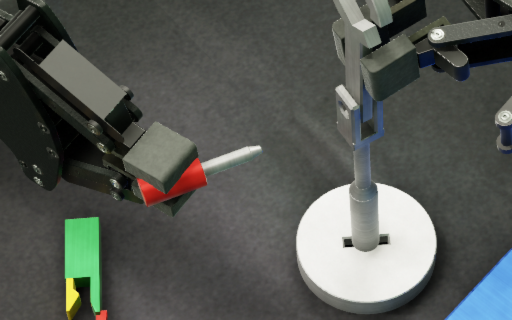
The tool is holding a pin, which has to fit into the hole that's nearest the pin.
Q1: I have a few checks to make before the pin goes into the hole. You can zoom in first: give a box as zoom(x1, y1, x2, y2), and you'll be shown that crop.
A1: zoom(140, 20, 360, 240)
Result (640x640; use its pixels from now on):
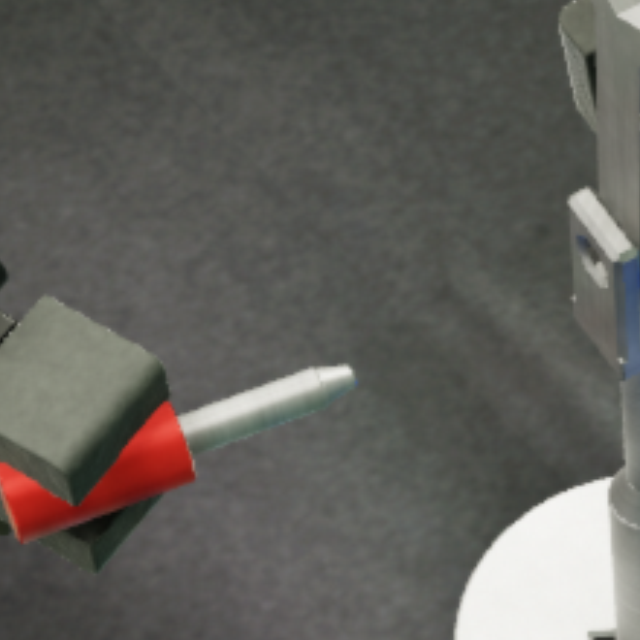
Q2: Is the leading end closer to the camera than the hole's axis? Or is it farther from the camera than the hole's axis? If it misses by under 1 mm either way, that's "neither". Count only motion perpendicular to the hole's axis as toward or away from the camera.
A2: Closer
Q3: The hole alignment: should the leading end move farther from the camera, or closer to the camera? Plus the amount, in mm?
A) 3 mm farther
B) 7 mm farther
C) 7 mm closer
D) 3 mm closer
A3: B
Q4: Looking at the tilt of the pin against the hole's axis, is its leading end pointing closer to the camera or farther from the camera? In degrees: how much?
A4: Closer, 5.5°
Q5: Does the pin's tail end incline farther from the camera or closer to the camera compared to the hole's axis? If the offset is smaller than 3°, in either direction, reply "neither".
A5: Farther
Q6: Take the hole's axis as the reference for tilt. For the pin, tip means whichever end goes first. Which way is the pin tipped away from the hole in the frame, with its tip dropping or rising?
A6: dropping
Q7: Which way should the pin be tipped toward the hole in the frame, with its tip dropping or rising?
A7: rising
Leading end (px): (353, 375)
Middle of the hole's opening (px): (593, 261)
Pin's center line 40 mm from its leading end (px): (34, 491)
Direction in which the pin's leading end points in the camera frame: [0.93, -0.34, 0.12]
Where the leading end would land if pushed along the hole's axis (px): (604, 246)
